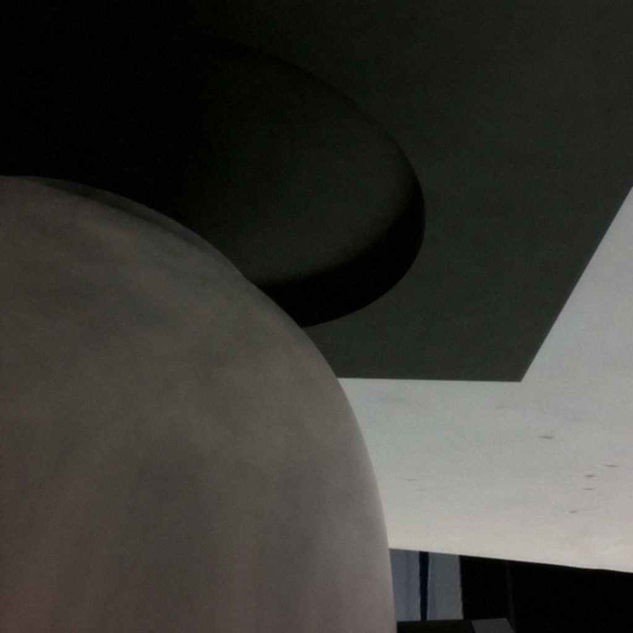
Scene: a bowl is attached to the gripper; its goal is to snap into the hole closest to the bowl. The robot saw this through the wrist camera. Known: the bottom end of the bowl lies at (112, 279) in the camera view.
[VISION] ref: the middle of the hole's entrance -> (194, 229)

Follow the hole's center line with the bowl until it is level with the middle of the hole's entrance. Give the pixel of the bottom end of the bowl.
(124, 231)
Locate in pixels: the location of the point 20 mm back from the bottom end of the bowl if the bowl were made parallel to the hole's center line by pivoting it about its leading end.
(85, 383)
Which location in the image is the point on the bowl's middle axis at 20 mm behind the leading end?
(69, 381)
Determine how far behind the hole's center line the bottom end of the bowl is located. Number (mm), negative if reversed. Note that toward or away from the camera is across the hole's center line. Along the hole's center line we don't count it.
+5.9
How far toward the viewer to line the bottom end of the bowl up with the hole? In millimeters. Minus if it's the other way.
+5.9
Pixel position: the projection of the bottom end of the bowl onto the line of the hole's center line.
(184, 278)
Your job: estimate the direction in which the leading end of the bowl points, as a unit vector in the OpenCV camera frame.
[0.19, -0.86, 0.47]
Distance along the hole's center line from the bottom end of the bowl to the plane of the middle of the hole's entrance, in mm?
10.6 mm
